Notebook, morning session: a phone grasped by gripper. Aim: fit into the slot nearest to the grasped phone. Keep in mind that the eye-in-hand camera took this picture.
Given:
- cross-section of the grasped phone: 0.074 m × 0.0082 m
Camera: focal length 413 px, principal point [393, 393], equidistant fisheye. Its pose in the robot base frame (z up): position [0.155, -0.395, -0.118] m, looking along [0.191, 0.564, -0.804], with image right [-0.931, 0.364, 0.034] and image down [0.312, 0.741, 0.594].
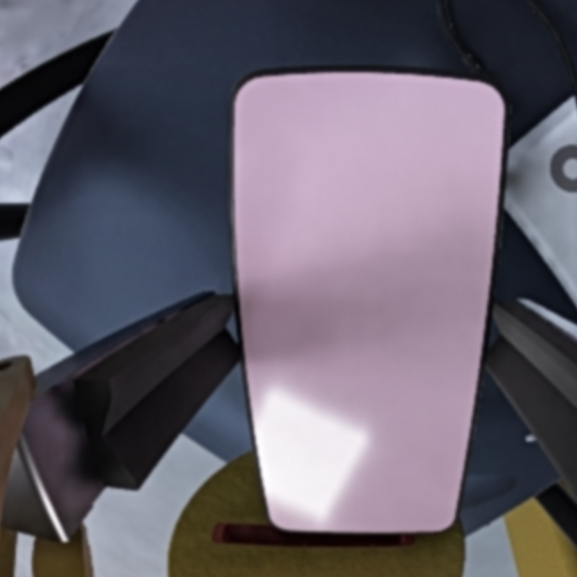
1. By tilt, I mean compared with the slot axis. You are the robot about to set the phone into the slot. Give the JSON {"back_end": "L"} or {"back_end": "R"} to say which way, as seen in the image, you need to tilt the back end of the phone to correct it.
{"back_end": "L"}
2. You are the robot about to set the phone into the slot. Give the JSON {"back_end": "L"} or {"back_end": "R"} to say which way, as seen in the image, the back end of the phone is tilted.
{"back_end": "R"}
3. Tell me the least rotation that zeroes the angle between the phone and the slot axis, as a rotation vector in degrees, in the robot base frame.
[-8, 3, 3]
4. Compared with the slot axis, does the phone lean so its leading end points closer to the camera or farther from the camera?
closer
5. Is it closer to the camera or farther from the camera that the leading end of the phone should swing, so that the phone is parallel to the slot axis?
farther
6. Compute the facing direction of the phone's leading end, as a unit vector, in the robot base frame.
[0.40, 0.90, 0.15]
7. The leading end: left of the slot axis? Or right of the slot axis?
right
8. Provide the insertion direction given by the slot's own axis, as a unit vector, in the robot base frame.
[0.36, 0.93, 0.00]
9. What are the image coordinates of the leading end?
[362, 529]
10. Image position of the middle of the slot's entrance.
[309, 536]
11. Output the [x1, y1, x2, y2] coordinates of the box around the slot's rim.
[221, 524, 403, 546]
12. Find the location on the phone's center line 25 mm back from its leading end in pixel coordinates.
[361, 480]
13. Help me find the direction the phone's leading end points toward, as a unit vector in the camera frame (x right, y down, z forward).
[-0.04, 0.88, 0.46]
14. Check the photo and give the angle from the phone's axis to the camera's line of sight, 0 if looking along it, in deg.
43
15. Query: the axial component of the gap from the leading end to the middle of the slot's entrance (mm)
4
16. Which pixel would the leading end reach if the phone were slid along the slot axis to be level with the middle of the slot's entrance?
[362, 535]
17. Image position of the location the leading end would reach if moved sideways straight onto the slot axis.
[307, 530]
